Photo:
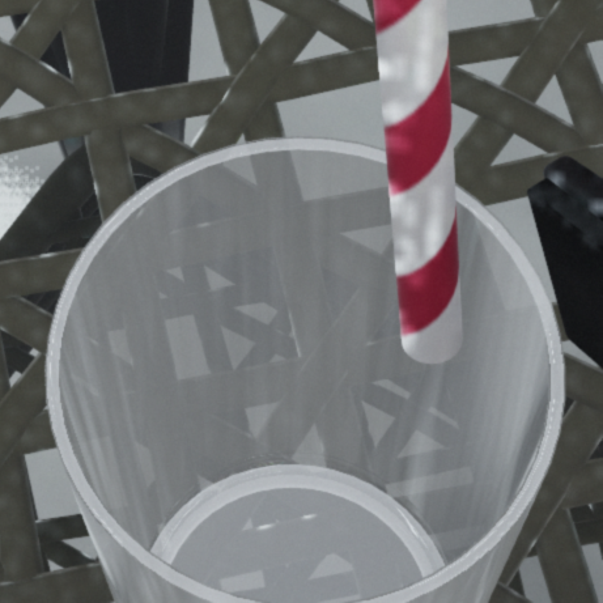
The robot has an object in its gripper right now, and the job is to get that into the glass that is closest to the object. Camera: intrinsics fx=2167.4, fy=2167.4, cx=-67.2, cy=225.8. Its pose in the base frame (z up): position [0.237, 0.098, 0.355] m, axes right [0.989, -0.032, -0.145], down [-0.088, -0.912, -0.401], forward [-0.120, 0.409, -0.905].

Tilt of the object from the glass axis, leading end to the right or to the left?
Right
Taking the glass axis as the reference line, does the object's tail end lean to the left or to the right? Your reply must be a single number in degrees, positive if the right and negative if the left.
-7
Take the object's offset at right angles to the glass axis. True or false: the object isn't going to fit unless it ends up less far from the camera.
True
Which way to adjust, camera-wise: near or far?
Near.
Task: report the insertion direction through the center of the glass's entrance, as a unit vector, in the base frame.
[0.00, 0.00, -1.00]
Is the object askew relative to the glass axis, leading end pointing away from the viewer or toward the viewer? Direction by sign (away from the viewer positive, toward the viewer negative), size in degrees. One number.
-15
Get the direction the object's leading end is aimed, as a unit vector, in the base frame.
[0.06, -0.28, -0.96]
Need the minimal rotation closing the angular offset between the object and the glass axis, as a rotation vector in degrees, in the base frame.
[16, 4, 0]
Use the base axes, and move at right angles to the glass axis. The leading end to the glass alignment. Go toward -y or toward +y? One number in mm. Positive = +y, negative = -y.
-1
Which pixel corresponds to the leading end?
[431, 339]
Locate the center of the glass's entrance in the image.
[300, 365]
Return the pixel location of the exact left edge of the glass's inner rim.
[60, 338]
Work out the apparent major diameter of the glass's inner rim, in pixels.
489
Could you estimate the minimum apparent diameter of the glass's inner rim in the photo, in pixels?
449
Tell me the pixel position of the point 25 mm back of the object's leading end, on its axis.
[422, 194]
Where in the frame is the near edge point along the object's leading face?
[429, 364]
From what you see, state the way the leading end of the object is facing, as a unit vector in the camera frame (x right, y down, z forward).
[0.21, 0.63, 0.75]
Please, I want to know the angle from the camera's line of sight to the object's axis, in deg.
36
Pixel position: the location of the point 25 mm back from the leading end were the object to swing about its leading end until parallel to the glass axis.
[447, 251]
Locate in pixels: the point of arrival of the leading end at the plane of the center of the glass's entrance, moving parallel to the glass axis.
[430, 349]
